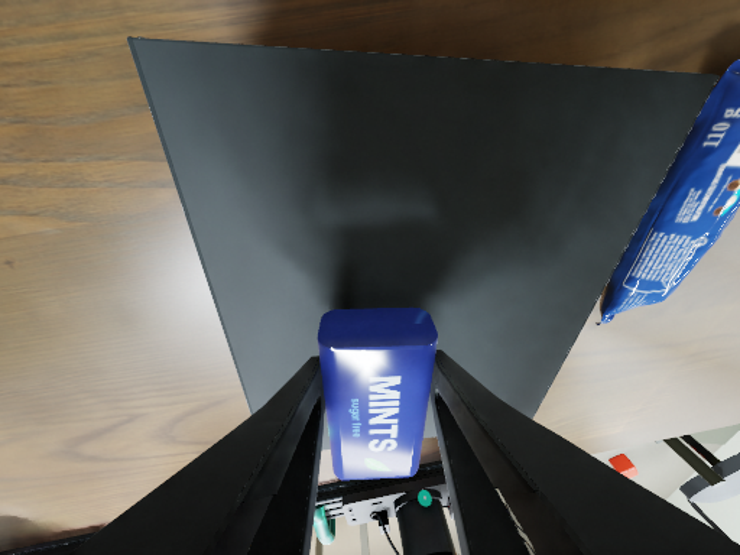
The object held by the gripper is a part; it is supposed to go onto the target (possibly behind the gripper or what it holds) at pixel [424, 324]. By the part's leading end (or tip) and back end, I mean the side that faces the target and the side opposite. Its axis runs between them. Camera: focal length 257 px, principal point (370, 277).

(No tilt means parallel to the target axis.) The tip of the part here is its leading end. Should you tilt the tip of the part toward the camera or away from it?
toward
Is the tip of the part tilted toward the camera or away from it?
away
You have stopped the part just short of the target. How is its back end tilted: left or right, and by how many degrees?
Left, 4.0°
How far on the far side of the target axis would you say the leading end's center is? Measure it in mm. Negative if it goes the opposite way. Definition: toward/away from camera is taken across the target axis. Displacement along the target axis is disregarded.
7.3
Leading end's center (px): (374, 379)
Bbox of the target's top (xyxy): [120, 32, 726, 458]
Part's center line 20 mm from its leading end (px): (377, 421)
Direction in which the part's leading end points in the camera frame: [-0.04, -0.45, 0.89]
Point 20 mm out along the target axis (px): (439, 354)
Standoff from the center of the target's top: 16.4 mm
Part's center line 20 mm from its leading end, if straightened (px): (381, 422)
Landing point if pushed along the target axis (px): (369, 352)
